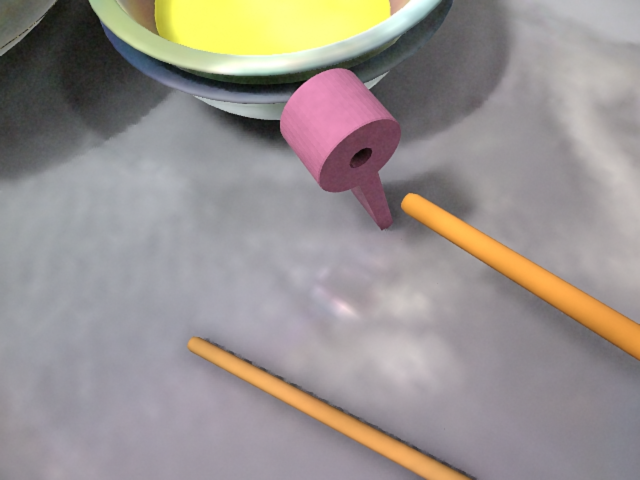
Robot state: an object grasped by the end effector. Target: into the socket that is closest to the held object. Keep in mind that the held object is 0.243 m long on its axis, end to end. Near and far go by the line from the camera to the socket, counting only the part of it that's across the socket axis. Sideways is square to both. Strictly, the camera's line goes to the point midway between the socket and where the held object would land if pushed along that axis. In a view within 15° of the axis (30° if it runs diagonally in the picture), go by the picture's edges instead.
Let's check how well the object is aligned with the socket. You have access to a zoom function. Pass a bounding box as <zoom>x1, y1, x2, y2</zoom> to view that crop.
<zoom>290, 60, 520, 290</zoom>
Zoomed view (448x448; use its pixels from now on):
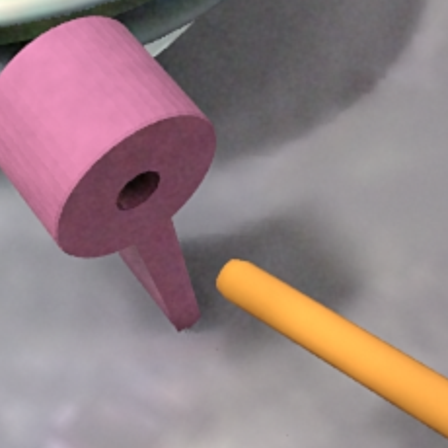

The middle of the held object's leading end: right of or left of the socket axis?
right

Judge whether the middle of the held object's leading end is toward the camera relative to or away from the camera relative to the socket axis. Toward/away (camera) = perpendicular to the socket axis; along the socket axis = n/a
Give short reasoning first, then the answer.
Leading end at [227, 274], socket at [138, 190]
Gap along the axis ≈ 23.9 mm
Pushed straight in, it lands at [139, 168]
Its miss has a component of 15.8 px toward the camera
Scale that way ≈ 2.94 px/mm
Offset = 15.8 / 2.94 = 5.4 mm
So: toward

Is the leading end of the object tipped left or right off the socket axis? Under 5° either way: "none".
left

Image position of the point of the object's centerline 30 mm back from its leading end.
[398, 378]

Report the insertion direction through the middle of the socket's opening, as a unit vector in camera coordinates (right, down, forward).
[-0.52, -0.75, 0.40]
